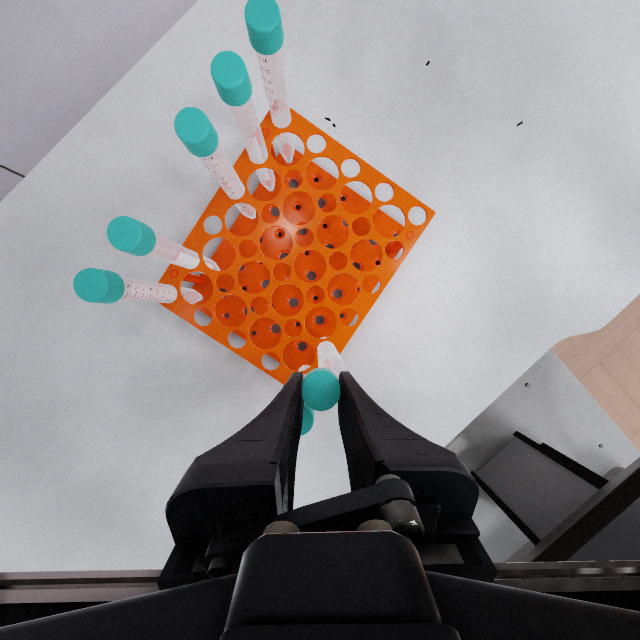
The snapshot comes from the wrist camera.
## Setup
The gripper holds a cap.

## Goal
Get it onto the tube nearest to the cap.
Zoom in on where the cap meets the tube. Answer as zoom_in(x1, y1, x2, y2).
zoom_in(270, 320, 370, 420)
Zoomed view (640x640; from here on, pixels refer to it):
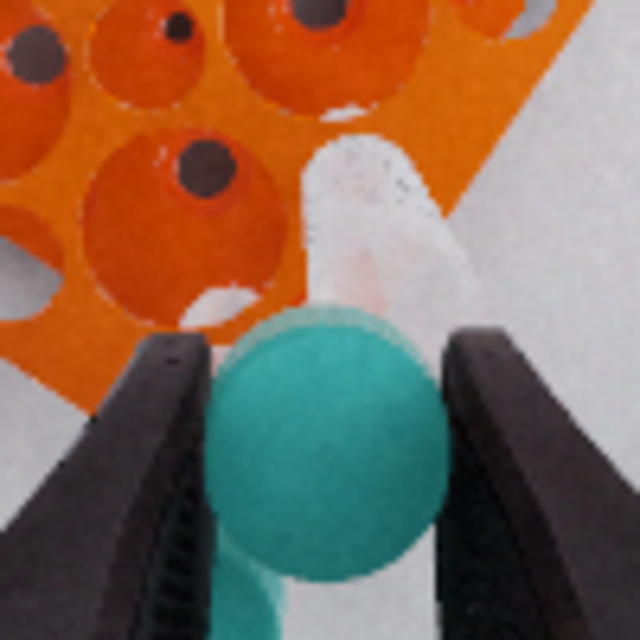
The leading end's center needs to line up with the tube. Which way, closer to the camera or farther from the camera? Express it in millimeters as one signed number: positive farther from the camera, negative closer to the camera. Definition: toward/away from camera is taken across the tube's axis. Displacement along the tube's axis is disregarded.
-5.3
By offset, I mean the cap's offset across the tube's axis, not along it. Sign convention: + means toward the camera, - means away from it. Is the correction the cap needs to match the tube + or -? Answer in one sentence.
The correction is +.
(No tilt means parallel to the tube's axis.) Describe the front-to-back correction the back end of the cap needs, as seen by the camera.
Leaning away from the camera
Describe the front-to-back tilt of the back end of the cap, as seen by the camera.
Leaning toward the camera
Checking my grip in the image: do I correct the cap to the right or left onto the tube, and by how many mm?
Right, 8.1 mm
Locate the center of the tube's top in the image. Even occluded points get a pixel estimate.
(397, 317)
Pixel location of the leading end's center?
(324, 426)
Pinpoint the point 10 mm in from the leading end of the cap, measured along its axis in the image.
(326, 453)
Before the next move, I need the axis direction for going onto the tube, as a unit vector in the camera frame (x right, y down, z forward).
[-0.02, -0.05, 1.00]
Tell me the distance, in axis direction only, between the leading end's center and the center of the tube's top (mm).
10.7 mm
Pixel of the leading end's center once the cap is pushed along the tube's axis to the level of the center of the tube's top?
(321, 384)
